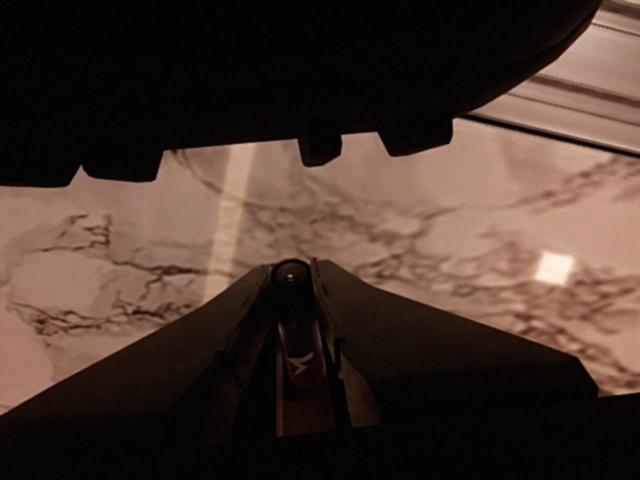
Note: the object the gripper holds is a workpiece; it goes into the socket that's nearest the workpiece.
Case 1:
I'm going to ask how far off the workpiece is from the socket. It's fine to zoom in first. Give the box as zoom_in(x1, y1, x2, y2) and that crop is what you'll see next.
zoom_in(270, 270, 430, 430)
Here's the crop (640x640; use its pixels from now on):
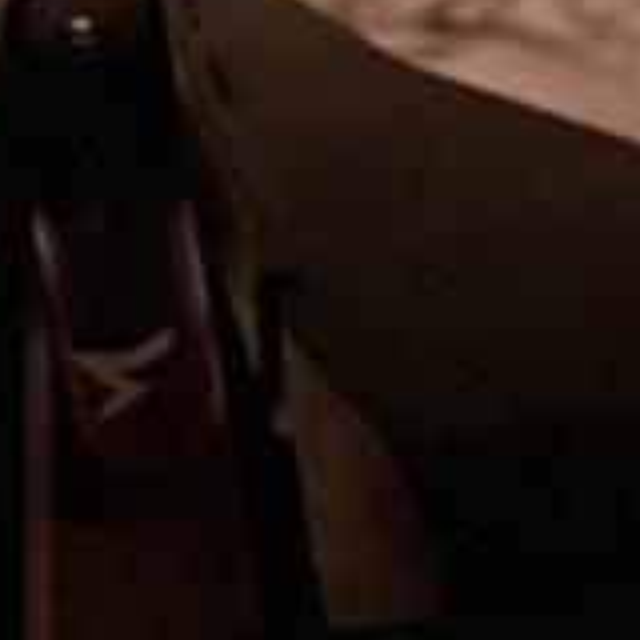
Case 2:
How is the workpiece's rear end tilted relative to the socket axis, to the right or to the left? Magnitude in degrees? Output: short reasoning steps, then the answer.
Leading end at (150, 416)
30 mm back along its center line: (108, 158)
If it were straight, that would be at (98, 156)
The difference has a component of 9.2 px to the right
At about 16.27 px/mm, that's 9.2 / 16.27 = 0.6 mm
Its rear end leans asin(0.6 / 30) = 1° that way, so its leading end points to the left
Answer: 1° right
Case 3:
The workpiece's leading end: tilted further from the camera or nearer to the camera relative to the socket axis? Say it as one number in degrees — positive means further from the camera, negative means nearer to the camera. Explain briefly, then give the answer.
If it were straight, the workpiece would be seen about 32° from end-on
It's seen about 31° from end-on
Its rear end leans 32 - 31 = 1° nearer to the camera, so its leading end points further from the camera
Answer: +1
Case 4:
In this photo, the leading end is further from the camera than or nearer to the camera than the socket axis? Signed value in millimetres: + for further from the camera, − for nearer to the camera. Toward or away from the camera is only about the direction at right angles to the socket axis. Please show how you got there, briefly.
Leading end at (150, 416), socket at (106, 449)
Gap along the axis ≈ 0.1 mm
Pushed straight in, it lands at (150, 417)
Its miss has a component of 20.3 px further from the camera
Scale that way ≈ 12.29 px/mm
Offset = 20.3 / 12.29 = 1.7 mm
Answer: +1.7
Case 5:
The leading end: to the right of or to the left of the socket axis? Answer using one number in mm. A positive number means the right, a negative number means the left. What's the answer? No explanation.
+3.6
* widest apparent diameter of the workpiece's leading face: 143 px
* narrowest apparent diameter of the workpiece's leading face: 125 px
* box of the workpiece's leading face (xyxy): [80, 355, 221, 481]
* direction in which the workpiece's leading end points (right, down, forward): [0.07, 0.71, 0.70]
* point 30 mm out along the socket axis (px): (45, 190)
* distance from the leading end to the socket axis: 3.9 mm
